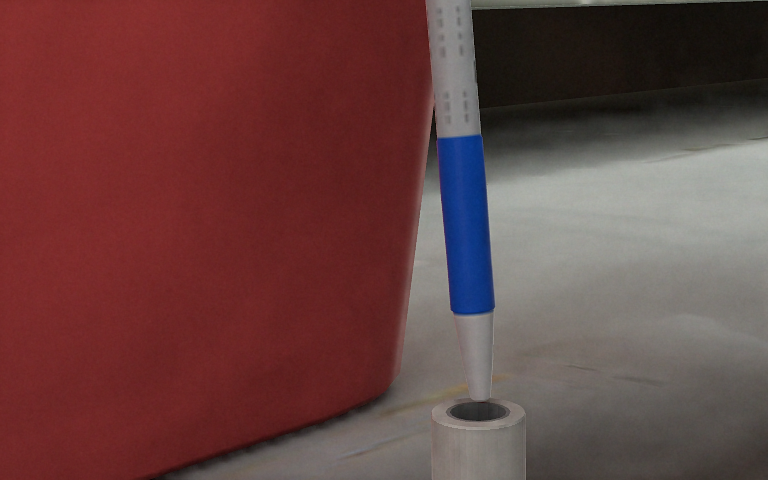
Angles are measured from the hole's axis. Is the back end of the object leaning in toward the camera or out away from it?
away
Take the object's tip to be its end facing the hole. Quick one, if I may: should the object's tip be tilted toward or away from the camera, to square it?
Away
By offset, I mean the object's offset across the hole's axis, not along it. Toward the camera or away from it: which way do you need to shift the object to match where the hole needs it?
Away
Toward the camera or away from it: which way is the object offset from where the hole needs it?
Toward
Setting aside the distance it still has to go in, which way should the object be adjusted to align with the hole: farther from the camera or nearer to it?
Farther
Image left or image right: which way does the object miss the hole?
Image right
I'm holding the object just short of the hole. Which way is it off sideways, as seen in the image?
Right.
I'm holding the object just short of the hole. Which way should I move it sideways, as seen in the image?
Left.
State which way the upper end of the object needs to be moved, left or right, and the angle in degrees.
Right, 4 degrees
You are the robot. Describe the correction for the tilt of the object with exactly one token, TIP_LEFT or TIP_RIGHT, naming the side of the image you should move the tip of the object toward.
TIP_LEFT
